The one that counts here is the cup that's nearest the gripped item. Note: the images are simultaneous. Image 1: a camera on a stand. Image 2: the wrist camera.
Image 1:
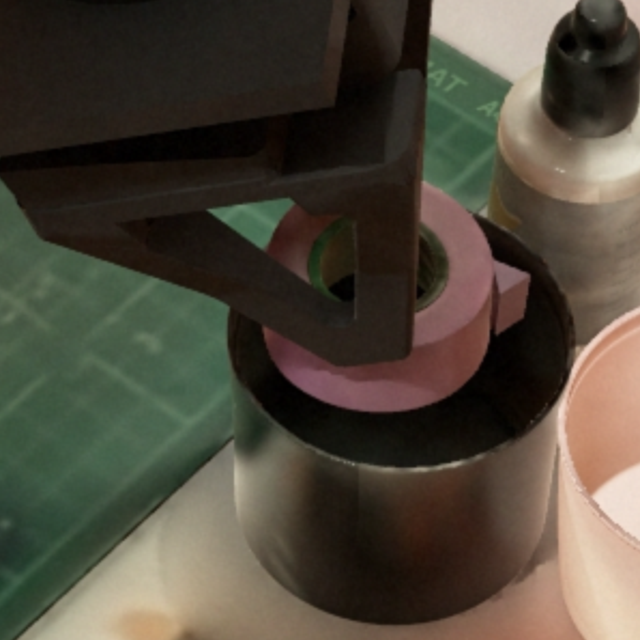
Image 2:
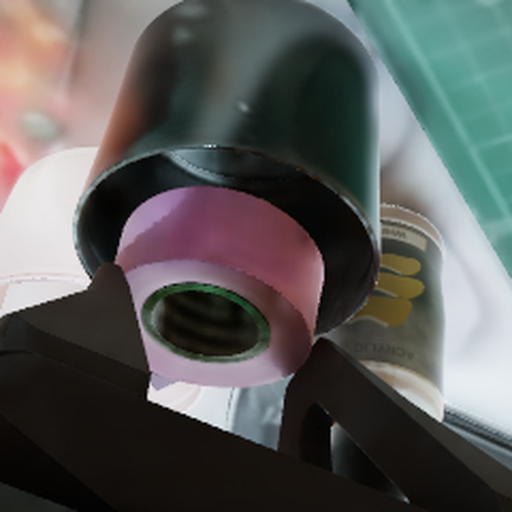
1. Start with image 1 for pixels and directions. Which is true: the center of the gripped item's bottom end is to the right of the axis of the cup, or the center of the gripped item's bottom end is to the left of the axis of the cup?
left
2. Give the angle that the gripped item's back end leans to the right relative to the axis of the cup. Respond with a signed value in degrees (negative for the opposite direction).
1
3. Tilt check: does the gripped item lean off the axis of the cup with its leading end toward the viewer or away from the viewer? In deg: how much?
away, 1°
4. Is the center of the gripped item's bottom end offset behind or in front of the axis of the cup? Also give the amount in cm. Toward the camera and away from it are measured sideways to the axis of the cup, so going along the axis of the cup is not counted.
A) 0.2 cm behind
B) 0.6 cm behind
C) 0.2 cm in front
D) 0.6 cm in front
C
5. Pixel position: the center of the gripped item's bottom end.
(375, 322)
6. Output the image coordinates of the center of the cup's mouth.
(401, 330)
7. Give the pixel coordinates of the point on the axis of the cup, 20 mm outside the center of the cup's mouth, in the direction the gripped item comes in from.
(405, 262)
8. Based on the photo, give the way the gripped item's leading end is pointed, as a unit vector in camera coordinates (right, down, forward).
[-0.07, 0.61, 0.79]
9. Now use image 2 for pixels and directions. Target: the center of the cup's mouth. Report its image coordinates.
(223, 257)
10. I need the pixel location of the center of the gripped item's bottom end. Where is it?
(221, 257)
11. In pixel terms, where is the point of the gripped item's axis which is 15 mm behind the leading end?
(208, 315)
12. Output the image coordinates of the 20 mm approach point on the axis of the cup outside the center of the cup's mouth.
(210, 333)
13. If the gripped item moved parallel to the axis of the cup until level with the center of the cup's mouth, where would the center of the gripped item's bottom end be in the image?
(224, 241)
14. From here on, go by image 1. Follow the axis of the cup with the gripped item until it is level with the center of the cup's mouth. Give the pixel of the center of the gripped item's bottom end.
(375, 336)
